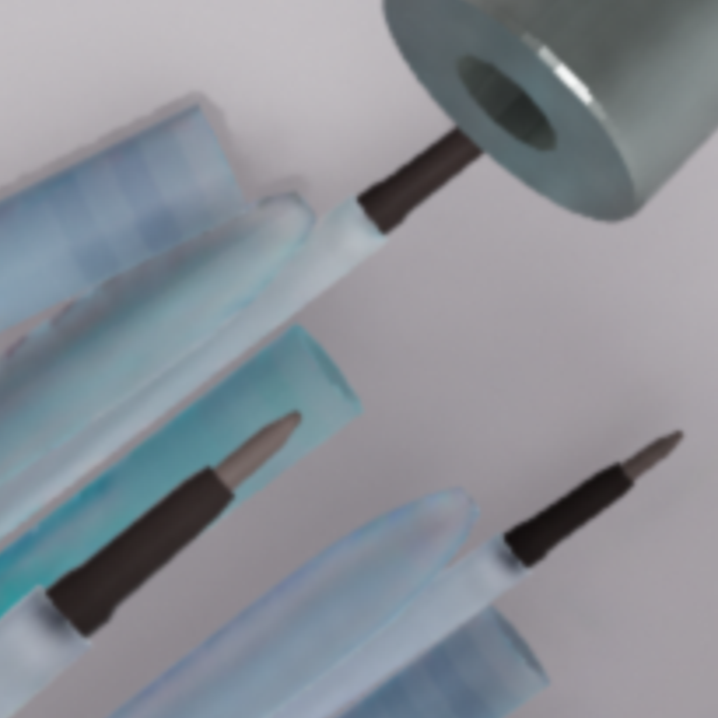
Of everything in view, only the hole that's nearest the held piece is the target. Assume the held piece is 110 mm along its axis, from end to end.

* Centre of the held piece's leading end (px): (300, 412)
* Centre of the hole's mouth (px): (505, 103)
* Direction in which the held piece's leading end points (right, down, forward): [0.75, -0.65, -0.07]
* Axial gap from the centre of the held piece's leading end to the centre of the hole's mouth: 25.1 mm
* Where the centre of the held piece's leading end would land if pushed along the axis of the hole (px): (556, 149)
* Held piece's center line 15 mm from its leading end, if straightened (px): (146, 572)
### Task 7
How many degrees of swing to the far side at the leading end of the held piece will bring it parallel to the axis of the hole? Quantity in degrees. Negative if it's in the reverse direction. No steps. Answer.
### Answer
7
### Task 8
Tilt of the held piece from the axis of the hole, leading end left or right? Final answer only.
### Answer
Right
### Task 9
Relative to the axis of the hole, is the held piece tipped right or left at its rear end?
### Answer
Left
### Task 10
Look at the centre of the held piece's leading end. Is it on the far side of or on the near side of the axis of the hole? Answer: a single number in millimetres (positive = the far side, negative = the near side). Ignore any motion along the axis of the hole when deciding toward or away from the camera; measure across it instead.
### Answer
-0.3
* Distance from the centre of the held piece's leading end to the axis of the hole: 4.6 mm
